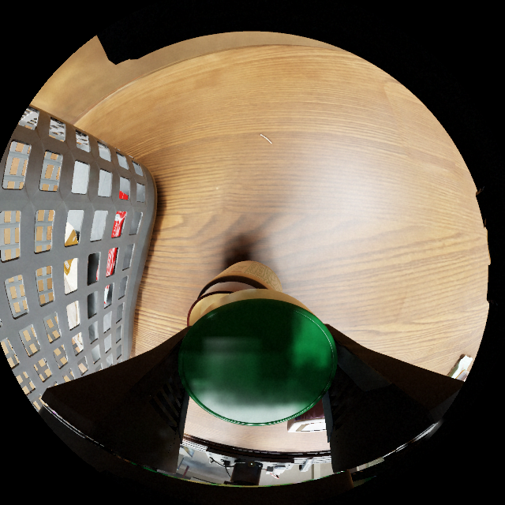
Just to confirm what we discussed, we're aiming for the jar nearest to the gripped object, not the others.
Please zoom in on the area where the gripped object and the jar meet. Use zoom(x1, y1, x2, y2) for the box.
zoom(110, 210, 400, 500)
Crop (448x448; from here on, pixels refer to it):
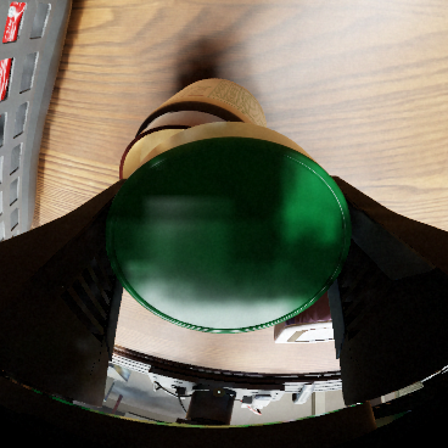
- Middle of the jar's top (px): [184, 191]
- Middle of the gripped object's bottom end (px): [227, 222]
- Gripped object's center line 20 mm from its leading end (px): [229, 257]
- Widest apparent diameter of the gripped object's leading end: 203 px
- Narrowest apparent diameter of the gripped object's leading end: 173 px
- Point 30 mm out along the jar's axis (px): [159, 238]
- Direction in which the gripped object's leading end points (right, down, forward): [-0.01, 0.04, 1.00]
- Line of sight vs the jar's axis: 37°
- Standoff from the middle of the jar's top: 22.7 mm
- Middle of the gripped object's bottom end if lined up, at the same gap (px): [166, 225]
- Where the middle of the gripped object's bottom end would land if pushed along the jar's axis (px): [235, 186]
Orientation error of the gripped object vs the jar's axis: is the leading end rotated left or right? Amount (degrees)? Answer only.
Left, 6°
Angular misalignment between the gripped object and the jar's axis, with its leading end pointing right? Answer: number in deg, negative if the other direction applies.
-6
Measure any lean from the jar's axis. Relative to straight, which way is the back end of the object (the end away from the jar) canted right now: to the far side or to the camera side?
Camera side
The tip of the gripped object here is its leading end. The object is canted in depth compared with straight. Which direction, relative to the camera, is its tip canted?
Away from the camera
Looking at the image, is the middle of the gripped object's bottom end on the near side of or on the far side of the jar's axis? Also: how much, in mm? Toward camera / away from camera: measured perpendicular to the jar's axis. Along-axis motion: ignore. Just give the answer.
Near side, 10.8 mm
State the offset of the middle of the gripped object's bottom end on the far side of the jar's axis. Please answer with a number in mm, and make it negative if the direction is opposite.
-10.8
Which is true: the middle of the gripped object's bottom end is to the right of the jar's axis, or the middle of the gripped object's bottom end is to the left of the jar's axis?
Right
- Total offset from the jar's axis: 21.4 mm
